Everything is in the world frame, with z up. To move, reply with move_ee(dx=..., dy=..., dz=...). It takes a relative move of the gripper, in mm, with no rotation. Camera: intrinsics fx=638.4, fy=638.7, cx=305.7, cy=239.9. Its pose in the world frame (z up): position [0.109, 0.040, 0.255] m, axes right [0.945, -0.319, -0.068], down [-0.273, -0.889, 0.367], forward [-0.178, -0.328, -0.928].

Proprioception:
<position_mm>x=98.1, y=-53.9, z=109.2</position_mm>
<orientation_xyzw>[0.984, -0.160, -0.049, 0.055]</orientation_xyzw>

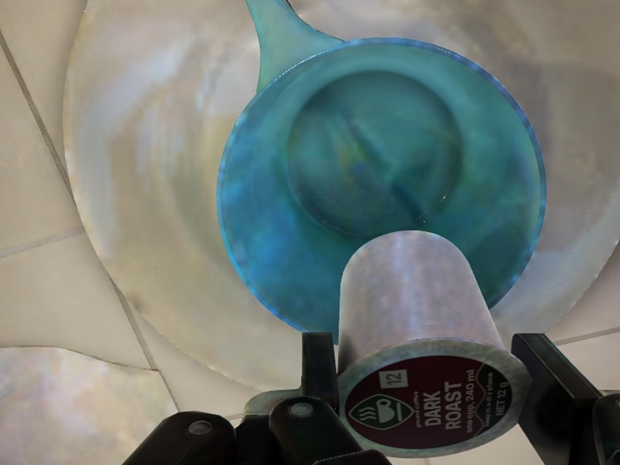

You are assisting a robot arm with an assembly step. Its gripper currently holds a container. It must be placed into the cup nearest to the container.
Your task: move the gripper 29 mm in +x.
move_ee(dx=29.0, dy=0.0, dz=0.0)
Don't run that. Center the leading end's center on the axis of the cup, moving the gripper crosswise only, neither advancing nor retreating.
move_ee(dx=-2.1, dy=18.5, dz=0.0)
